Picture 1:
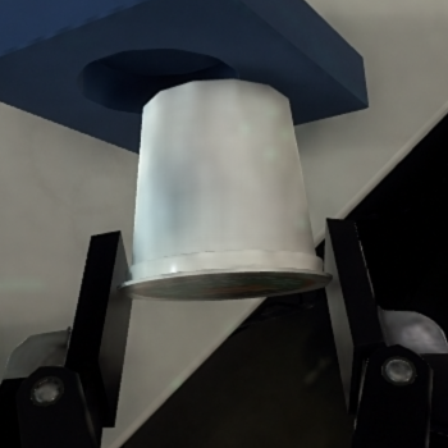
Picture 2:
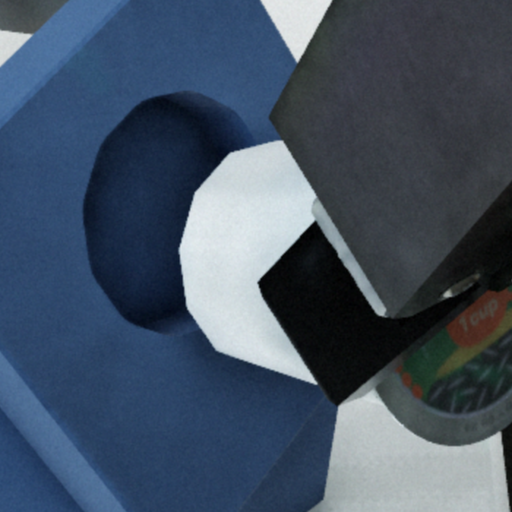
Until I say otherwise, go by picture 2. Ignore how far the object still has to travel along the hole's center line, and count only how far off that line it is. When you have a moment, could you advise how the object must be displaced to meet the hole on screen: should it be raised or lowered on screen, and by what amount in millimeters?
Raised, 5.2 mm

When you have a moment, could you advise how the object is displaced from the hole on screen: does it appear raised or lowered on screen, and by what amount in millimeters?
Lowered, 5.2 mm

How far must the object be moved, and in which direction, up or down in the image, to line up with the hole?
5.2 mm up

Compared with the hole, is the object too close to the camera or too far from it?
Too far
